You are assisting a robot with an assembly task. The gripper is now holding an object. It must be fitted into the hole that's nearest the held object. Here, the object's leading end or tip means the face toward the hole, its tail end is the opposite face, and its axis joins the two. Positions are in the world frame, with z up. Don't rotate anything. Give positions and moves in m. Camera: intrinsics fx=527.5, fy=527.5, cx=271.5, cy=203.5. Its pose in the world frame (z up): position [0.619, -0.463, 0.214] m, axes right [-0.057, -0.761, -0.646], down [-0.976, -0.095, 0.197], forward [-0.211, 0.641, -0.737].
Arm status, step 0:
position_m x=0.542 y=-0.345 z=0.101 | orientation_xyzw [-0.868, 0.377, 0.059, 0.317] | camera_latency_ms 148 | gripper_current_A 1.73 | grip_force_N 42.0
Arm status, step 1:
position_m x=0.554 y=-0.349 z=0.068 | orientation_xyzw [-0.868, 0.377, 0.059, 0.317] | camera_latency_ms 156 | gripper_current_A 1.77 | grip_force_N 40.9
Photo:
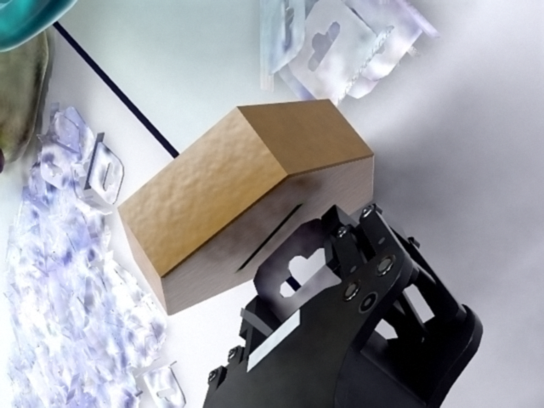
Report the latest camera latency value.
156 ms
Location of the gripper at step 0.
x=0.542 y=-0.345 z=0.101
